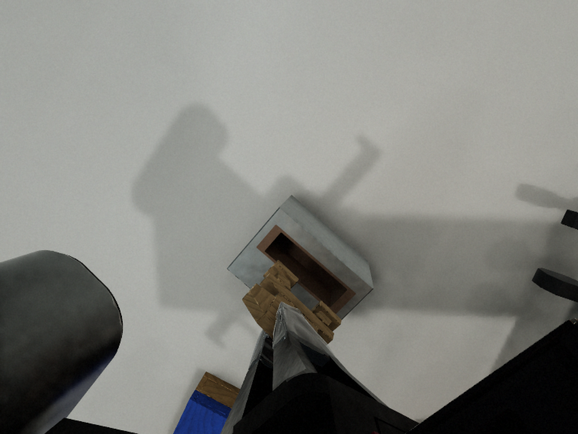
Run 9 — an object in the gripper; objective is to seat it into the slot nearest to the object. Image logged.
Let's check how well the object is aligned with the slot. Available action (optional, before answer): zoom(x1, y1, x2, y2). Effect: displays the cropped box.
zoom(210, 210, 380, 380)
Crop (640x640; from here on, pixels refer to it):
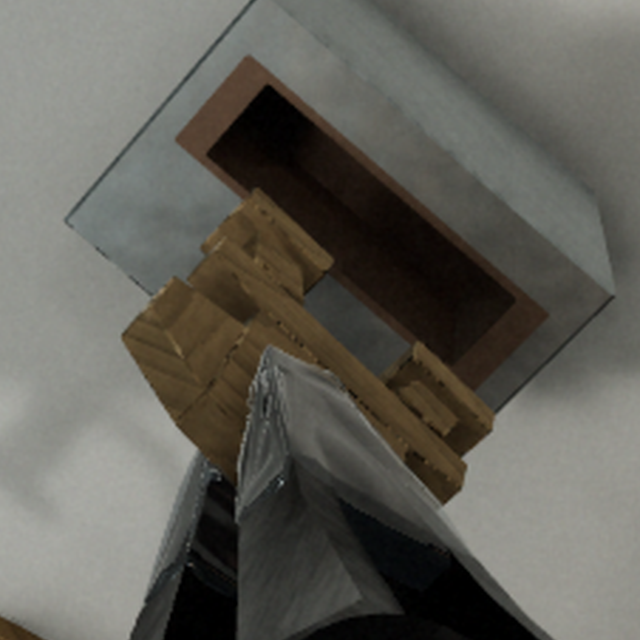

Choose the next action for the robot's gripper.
Swing the object's rear end 5° to the right and 3° toward the viewer, pivoting on its leading end. Move the object 2.4 mm to the left and 7.7 mm toward the viewer. Then slide it straight in.

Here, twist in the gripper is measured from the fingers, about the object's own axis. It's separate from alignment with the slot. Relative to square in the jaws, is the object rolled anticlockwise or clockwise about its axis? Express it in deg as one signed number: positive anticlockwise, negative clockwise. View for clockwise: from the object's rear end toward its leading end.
-1
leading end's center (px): (351, 323)
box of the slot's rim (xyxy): [204, 82, 518, 367]
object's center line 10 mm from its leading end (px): (336, 355)
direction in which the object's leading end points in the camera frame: [0.24, -0.23, 0.94]
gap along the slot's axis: 17.7 mm
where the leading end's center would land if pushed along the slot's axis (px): (363, 276)
